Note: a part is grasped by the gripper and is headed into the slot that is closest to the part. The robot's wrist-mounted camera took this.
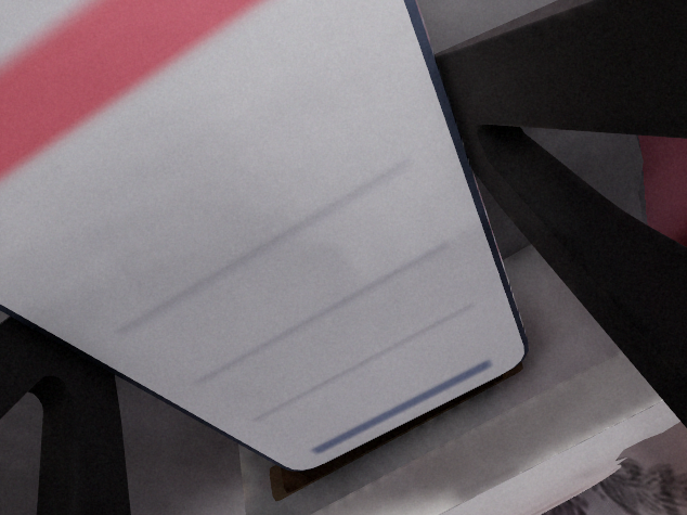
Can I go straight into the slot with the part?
Not yet. Shift the part 7.6 mm to the left and 0.5 mm toward the bottom of the picture. Then slide it straight in.
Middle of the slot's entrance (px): (389, 421)
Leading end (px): (407, 408)
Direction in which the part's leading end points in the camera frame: [0.45, 0.62, 0.64]
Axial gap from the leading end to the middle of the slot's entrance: 5.4 mm
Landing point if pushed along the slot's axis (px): (413, 415)
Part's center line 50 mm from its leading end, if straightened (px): (326, 319)
